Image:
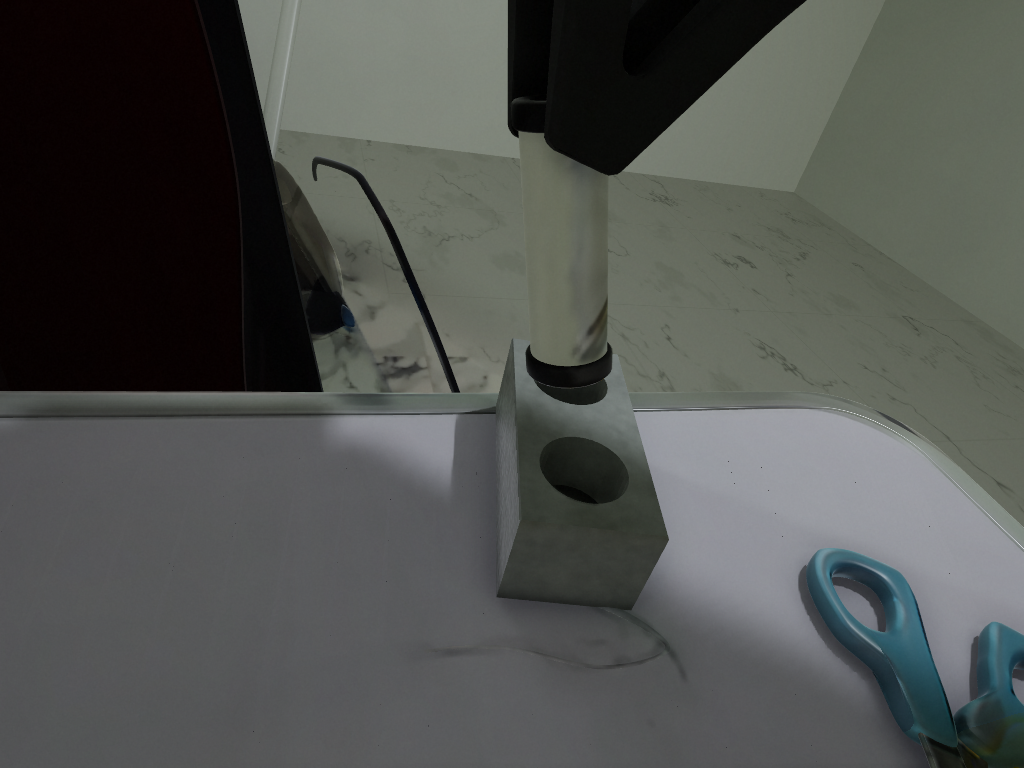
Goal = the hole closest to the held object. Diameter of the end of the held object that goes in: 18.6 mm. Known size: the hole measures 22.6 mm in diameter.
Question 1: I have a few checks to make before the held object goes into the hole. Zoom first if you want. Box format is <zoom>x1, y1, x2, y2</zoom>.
<zoom>320, 30, 910, 620</zoom>
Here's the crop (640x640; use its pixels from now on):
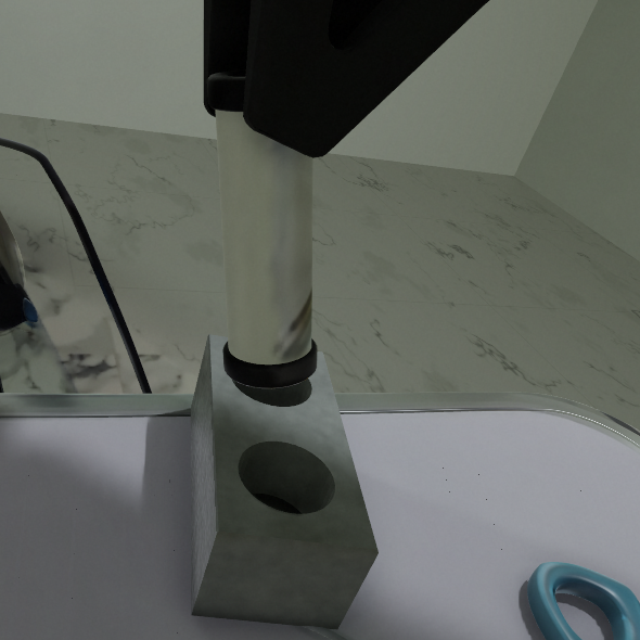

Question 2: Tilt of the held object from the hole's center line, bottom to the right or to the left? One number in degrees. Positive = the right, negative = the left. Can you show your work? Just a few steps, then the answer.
Bottom at (270, 366)
30 mm back along its center line: (267, 218)
If it were straight, that would be at (313, 229)
The difference has a component of 47.8 px to the left
At about 5.65 px/mm, that's 47.8 / 5.65 = 8.5 mm
Its back end leans asin(8.5 / 30) = 16° that way, so its bottom points to the right
So: 16

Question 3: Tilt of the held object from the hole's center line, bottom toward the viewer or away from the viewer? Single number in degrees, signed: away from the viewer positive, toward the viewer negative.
-3

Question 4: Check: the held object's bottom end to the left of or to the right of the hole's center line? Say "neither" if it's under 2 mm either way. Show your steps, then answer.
Bottom at (270, 366), hole at (286, 475)
Gap along the axis ≈ 27.7 mm
Pushed straight in, it lands at (239, 465)
Its miss has a component of 48.0 px to the left
Scale that way ≈ 4.49 px/mm
Offset = 48.0 / 4.49 = 10.7 mm
So: Left

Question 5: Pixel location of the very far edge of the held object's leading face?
(279, 346)

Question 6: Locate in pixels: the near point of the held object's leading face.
(259, 389)

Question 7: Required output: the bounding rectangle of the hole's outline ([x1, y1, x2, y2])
[237, 441, 335, 513]

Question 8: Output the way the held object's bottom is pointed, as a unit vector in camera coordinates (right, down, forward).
[0.06, 0.87, 0.49]

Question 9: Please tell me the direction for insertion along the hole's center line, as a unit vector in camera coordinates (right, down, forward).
[-0.20, 0.78, 0.59]

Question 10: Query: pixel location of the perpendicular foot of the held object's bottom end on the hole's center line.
(323, 378)
